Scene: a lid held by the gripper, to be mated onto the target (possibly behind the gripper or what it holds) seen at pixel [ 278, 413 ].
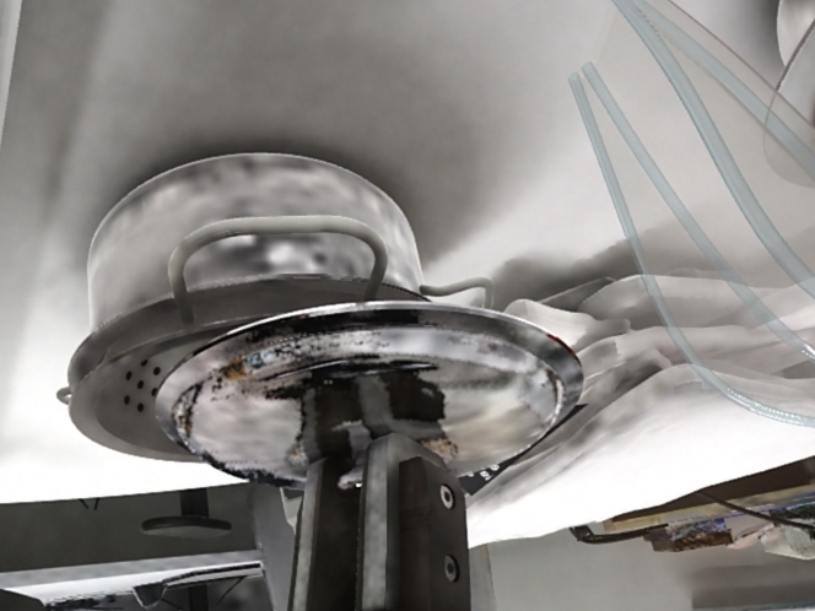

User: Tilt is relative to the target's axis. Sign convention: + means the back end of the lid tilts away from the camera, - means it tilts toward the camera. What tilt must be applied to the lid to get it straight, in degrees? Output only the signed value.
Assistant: +5
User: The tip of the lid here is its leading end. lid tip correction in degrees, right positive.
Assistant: -6
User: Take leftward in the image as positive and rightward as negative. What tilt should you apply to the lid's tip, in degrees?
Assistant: 6°
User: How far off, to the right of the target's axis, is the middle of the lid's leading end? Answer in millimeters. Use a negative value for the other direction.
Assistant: 22
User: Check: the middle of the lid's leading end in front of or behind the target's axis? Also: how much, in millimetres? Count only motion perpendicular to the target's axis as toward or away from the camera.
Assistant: in front, 13 mm
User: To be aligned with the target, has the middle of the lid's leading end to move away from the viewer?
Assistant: yes
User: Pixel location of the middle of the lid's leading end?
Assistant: [366, 420]
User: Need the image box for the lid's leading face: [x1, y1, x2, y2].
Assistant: [154, 298, 583, 476]
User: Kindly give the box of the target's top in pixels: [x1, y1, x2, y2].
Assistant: [68, 316, 464, 463]
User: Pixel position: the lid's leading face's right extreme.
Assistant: [566, 410]
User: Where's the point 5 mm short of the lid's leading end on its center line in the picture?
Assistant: [368, 439]
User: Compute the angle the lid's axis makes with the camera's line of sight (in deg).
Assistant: 68 degrees
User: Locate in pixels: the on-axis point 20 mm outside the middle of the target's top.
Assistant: [288, 484]
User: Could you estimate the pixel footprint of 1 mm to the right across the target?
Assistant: 3.7
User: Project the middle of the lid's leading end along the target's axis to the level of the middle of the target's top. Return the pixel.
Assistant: [360, 382]
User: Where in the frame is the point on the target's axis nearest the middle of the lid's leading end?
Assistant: [283, 447]
